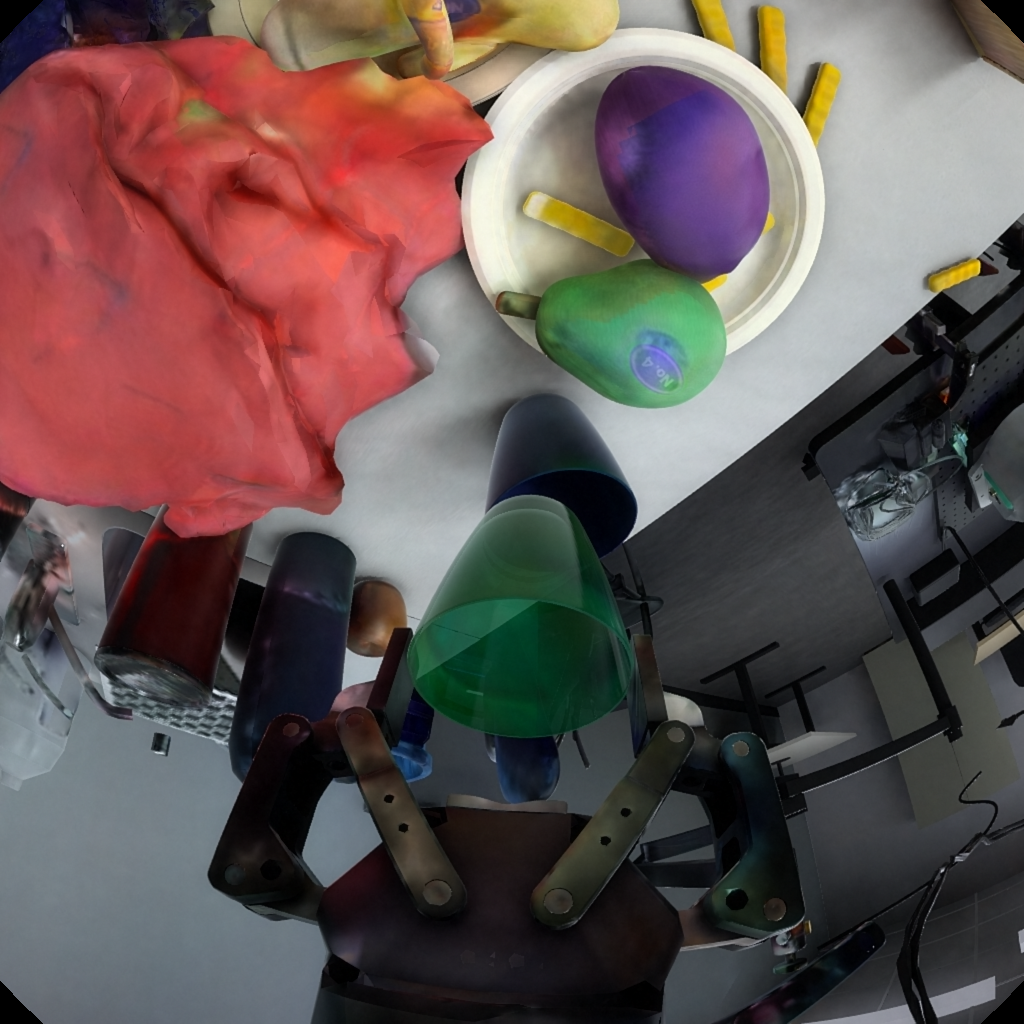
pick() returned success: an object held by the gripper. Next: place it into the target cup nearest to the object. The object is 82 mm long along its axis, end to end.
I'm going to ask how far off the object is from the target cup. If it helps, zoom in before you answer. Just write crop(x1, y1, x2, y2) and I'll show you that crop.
crop(330, 320, 790, 780)
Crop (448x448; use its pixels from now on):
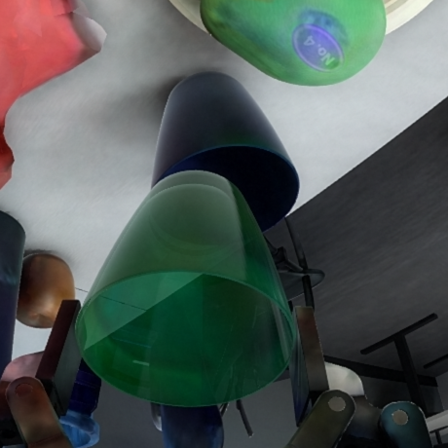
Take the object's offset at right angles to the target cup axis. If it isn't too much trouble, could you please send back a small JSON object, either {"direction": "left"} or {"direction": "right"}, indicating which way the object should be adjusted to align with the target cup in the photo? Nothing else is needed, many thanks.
{"direction": "right"}
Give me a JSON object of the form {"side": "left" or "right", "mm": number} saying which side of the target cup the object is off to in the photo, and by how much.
{"side": "left", "mm": 16.2}
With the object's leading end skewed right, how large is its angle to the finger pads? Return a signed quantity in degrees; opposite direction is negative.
-1
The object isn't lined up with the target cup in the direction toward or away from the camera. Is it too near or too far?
Too near
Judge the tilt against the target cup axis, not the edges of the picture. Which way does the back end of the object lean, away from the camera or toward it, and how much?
Toward the camera, 17 degrees.
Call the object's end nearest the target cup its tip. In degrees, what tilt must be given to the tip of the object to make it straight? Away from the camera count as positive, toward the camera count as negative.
-17°
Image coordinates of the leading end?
(195, 214)
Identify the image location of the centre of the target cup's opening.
(226, 199)
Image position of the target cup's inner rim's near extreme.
(219, 147)
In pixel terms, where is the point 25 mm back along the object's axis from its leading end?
(194, 247)
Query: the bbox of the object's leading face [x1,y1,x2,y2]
[143, 169, 247, 254]
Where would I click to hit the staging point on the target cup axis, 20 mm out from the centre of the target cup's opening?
(231, 231)
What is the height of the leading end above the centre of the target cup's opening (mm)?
12.0
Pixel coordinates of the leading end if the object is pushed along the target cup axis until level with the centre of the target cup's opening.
(193, 195)
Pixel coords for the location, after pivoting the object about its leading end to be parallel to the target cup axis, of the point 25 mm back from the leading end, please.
(200, 257)
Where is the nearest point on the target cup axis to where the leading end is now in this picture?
(229, 218)
